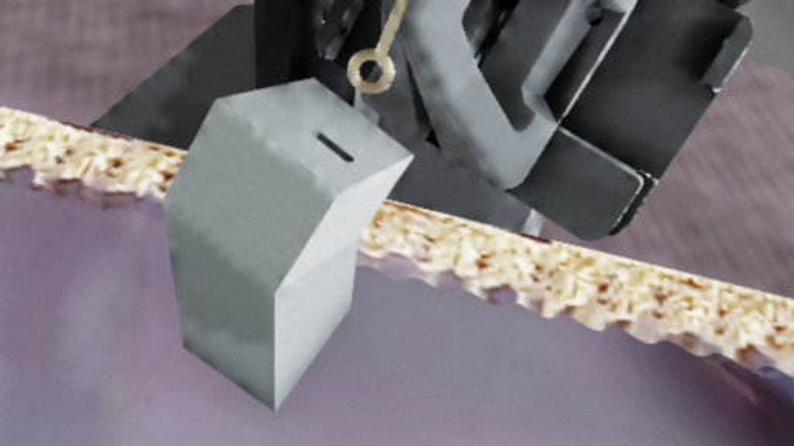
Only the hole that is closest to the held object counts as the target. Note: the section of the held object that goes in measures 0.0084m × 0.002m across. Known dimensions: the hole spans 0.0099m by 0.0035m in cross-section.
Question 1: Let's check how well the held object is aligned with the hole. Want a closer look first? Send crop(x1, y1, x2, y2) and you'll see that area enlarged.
crop(240, 0, 500, 260)
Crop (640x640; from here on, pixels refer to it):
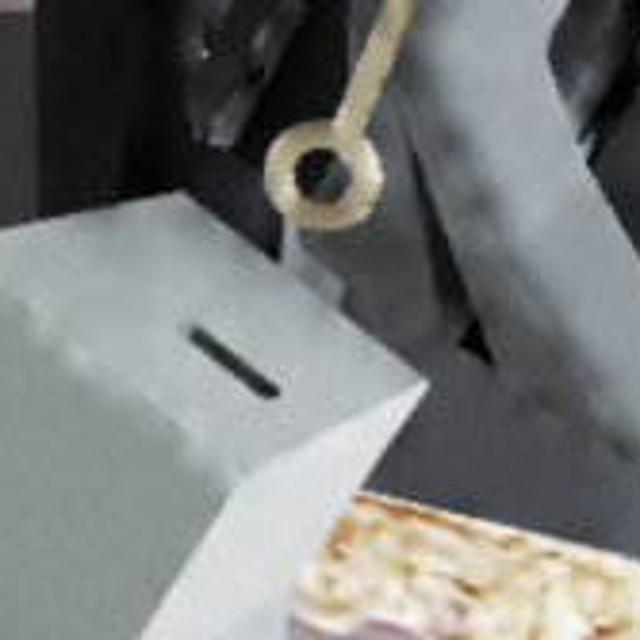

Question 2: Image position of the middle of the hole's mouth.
(227, 359)

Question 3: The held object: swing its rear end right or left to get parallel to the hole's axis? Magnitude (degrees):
right, 6°

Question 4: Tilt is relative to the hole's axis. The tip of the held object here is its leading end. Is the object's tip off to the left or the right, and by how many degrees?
The right, 6°

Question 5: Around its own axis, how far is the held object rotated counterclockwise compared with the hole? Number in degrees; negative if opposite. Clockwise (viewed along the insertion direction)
23

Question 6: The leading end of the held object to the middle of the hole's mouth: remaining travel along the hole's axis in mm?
14 mm

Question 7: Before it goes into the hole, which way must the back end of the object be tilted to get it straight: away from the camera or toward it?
The back end must be tilted 5° away from the camera.

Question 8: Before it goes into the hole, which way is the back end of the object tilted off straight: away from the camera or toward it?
The back end is tilted 5° toward the camera.

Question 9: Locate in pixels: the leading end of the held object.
(299, 225)

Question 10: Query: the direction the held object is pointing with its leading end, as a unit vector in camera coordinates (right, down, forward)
[-0.42, 0.76, 0.50]

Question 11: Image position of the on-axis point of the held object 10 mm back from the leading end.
(355, 106)

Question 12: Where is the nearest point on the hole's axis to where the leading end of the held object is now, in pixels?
(317, 214)

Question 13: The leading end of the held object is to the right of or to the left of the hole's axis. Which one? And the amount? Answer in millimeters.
left, 1 mm

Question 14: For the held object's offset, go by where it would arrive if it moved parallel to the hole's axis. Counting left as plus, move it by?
-1 mm

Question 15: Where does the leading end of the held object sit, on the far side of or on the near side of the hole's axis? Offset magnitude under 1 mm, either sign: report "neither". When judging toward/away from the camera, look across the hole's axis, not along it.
near side

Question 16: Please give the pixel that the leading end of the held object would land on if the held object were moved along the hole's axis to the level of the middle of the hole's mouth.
(207, 373)
